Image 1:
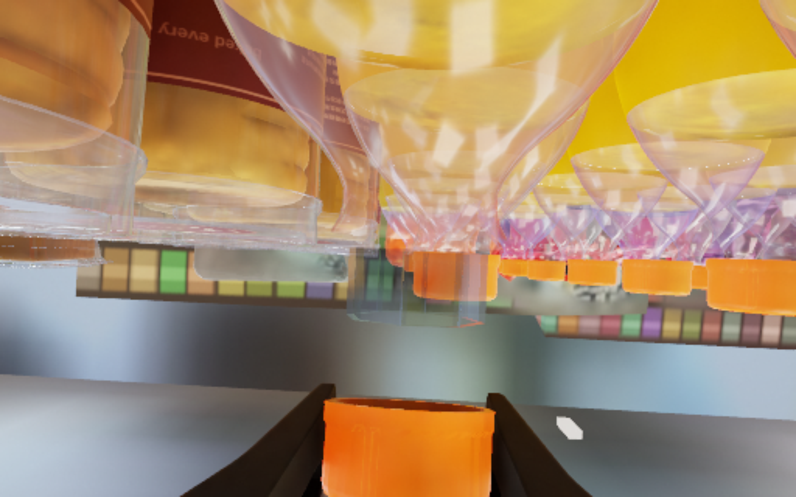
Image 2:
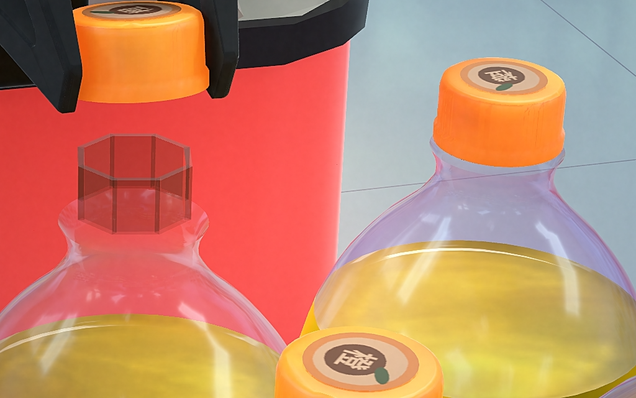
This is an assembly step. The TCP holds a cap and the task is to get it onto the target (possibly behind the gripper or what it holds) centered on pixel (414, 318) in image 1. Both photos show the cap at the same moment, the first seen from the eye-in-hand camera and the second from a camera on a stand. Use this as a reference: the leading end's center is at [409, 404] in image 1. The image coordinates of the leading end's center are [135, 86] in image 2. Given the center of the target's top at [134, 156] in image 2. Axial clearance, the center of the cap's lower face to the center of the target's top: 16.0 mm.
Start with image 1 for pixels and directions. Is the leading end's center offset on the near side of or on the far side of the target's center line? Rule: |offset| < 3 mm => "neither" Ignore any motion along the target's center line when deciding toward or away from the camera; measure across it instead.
neither
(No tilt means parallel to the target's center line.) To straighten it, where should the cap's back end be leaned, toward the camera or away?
It should be leaned away from the camera.
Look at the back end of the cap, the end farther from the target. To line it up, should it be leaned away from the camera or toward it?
Away
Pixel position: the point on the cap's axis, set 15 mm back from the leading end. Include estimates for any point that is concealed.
[405, 490]
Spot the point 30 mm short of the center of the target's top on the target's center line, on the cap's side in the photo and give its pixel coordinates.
[406, 479]
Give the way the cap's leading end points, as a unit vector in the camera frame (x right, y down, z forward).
[0.06, -0.98, 0.21]
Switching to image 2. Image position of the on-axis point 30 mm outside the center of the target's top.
[136, 26]
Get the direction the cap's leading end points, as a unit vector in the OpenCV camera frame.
[0.02, 0.97, 0.26]
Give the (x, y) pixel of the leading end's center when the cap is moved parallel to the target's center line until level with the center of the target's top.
[134, 155]
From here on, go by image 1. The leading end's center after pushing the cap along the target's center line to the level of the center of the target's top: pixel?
[414, 318]
